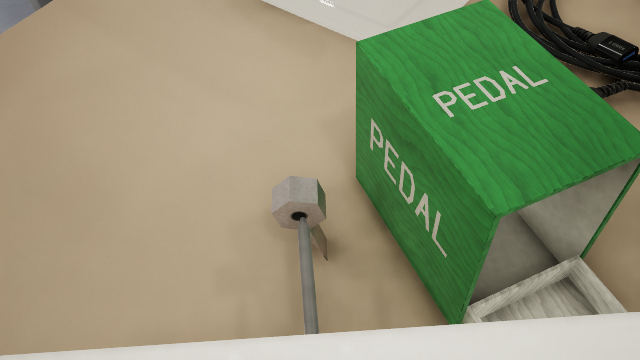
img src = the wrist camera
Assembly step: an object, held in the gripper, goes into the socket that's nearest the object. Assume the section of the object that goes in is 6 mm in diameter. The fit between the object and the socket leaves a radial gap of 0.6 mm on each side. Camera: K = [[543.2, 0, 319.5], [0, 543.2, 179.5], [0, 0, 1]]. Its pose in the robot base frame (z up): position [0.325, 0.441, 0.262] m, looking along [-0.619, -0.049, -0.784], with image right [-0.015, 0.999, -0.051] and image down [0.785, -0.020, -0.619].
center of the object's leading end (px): (302, 218)
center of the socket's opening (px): (299, 216)
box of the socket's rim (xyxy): [291, 212, 306, 220]
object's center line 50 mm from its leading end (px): (310, 315)
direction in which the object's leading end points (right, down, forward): [-0.09, -0.78, 0.62]
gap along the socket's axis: 3 mm
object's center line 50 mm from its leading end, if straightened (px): (303, 315)
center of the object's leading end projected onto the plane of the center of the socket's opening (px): (302, 213)
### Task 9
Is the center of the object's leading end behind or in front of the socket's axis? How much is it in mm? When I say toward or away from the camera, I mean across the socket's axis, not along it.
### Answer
in front, 2 mm
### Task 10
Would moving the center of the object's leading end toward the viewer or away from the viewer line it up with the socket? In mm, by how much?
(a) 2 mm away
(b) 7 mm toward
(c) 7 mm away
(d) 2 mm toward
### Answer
a
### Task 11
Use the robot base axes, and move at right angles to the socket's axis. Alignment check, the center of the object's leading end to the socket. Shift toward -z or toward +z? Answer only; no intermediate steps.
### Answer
-z
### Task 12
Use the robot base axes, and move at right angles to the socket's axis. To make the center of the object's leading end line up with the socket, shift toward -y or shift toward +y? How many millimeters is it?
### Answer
-y, 2 mm
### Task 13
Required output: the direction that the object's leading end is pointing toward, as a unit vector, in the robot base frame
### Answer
[-0.99, -0.10, 0.00]
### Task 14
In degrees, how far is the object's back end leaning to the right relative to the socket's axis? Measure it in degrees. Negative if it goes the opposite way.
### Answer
3.3
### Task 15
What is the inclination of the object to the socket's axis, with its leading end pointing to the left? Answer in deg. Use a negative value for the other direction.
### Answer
3.3
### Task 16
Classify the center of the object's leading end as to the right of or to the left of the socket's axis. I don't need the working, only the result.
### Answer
right
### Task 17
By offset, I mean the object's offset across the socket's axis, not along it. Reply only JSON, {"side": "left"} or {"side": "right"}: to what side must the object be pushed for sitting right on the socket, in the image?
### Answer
{"side": "left"}
